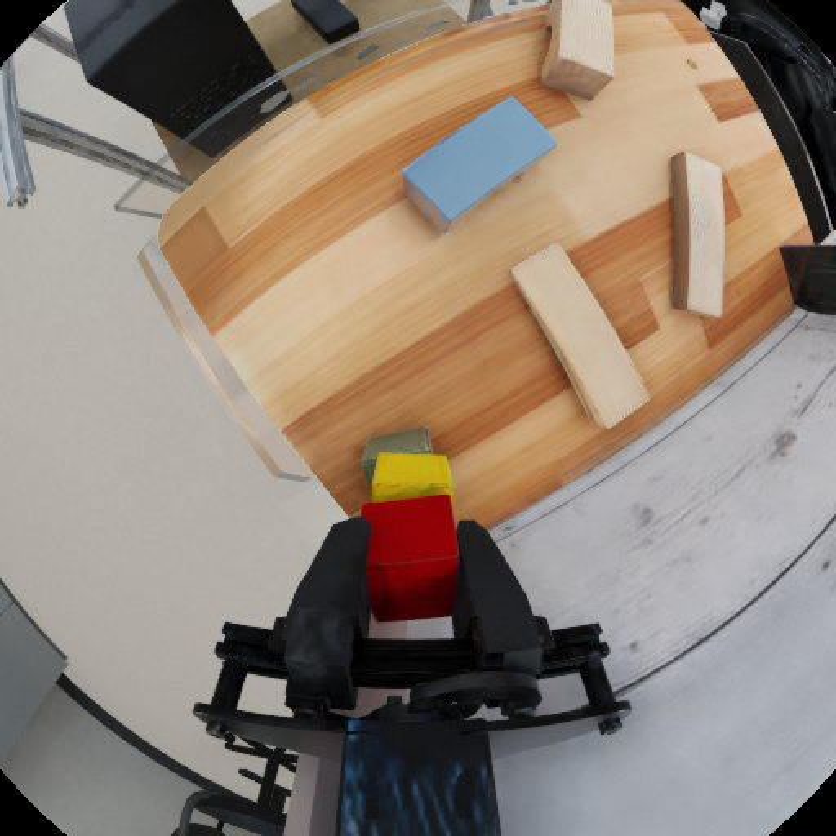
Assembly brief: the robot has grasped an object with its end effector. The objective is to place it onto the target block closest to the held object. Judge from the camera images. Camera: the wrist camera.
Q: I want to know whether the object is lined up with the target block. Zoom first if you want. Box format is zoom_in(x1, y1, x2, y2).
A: zoom_in(320, 440, 500, 620)
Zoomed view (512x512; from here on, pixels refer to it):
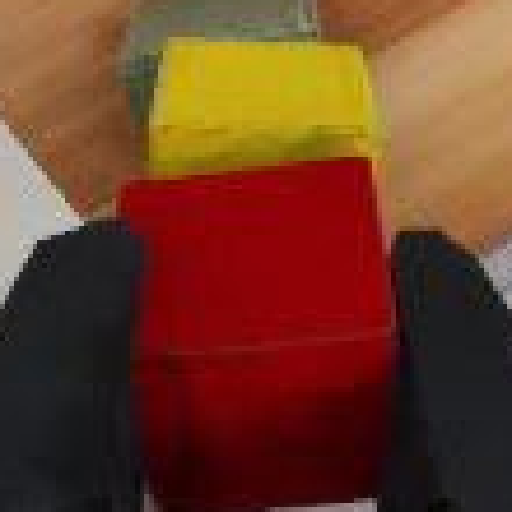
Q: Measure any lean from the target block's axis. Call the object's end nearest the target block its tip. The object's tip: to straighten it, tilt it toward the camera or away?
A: Away, by 8°.
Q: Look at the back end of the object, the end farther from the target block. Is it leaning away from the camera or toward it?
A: Away
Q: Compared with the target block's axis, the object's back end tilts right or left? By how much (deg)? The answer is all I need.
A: 0°
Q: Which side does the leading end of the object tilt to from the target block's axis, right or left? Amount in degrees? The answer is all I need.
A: 0°
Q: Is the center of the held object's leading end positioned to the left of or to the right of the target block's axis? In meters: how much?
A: 0.0000 m
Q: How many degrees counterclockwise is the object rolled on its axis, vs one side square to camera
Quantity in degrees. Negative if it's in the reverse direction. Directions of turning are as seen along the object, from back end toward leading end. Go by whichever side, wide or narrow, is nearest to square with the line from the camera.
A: 8
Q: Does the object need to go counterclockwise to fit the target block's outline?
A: No
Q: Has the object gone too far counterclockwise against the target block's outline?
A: Yes
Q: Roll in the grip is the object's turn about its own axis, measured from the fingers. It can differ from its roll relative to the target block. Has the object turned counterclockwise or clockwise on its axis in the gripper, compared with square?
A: counterclockwise
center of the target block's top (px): (261, 227)
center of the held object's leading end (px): (261, 255)
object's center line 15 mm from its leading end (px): (262, 343)
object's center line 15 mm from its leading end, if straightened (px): (261, 329)
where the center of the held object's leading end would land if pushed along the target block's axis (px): (260, 229)
